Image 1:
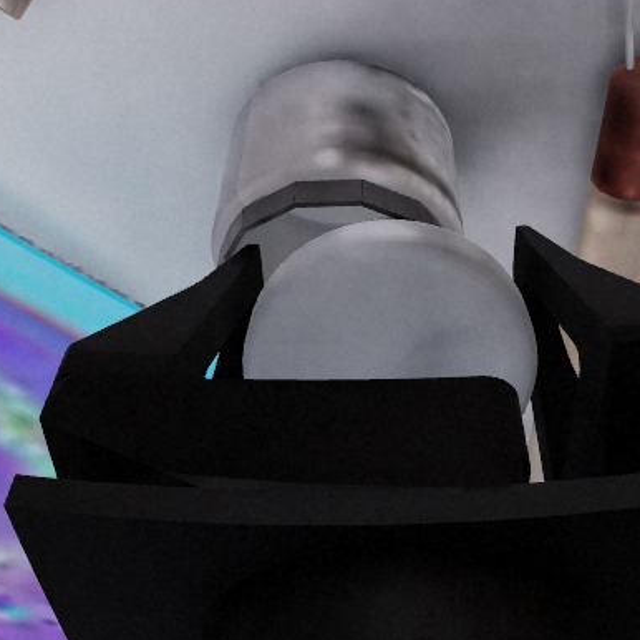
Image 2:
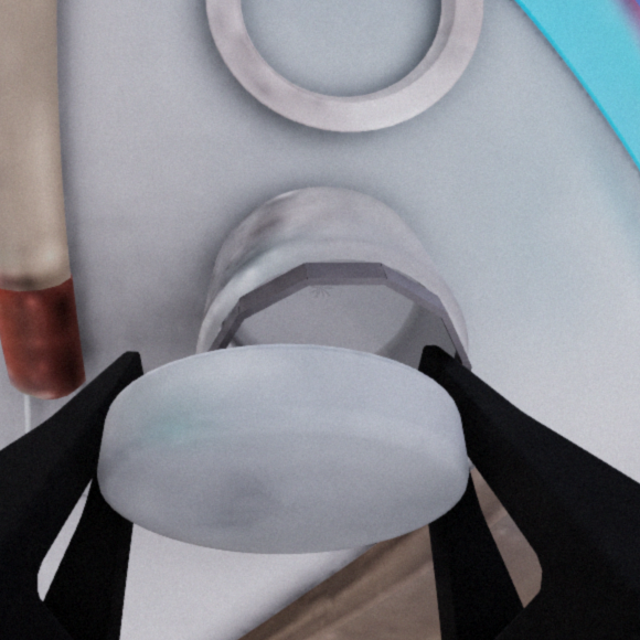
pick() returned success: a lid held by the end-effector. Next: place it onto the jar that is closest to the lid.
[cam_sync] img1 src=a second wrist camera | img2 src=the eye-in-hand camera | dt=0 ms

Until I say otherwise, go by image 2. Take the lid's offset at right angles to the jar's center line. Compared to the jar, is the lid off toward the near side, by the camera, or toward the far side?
Toward the near side, 3.3 mm.
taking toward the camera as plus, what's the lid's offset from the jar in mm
+3.3 mm
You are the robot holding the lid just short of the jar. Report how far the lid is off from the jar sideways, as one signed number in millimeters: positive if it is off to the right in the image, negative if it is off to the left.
-11.2 mm
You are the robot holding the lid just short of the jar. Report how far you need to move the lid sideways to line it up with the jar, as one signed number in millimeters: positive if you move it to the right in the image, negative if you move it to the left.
+11.2 mm
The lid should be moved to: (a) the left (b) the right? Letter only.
b
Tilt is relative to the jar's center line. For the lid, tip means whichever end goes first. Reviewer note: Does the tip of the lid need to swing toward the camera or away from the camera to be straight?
The tip needs to swing 22° away from the camera.
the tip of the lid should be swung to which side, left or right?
left
